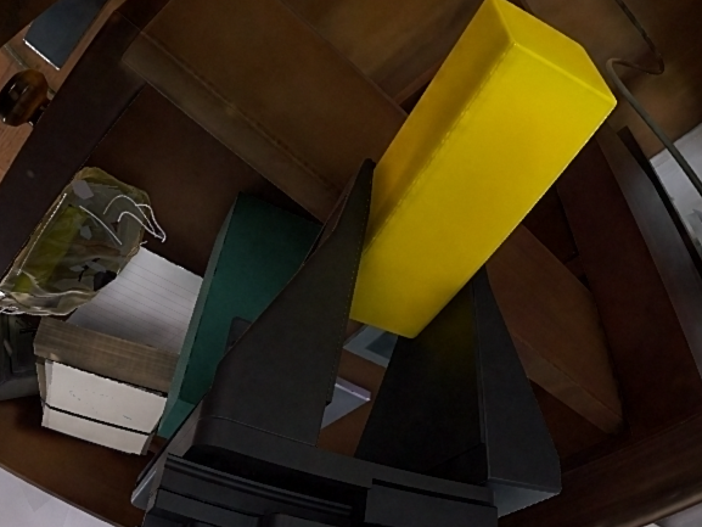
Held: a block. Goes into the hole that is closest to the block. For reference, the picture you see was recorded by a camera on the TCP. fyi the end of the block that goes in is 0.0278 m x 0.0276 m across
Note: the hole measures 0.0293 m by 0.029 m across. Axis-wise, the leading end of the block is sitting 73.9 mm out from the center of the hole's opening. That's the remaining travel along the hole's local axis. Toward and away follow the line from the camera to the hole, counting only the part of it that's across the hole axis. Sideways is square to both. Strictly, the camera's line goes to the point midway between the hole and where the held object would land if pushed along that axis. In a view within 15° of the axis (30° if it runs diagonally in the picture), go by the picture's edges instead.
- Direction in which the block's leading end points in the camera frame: [-0.45, 0.71, 0.54]
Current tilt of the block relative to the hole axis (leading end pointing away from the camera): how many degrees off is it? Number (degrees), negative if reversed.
1
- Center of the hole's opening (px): (264, 361)
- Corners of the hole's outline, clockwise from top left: (235, 318), (304, 343), (295, 405), (220, 380)
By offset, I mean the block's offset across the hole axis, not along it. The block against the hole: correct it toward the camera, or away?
away
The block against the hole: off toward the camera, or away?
toward the camera
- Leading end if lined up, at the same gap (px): (356, 236)
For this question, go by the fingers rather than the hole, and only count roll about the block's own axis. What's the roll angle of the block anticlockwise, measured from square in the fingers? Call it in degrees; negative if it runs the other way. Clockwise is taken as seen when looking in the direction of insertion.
1
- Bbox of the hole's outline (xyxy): [220, 318, 304, 405]
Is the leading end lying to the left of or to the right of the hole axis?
Right
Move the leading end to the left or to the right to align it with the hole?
Left
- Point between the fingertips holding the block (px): (412, 195)
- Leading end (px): (370, 287)
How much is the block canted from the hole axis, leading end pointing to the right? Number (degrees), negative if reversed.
0
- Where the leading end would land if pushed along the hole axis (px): (270, 406)
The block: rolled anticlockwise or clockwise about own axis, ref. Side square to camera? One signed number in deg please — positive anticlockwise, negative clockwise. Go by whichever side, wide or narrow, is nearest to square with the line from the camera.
27
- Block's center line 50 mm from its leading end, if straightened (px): (474, 155)
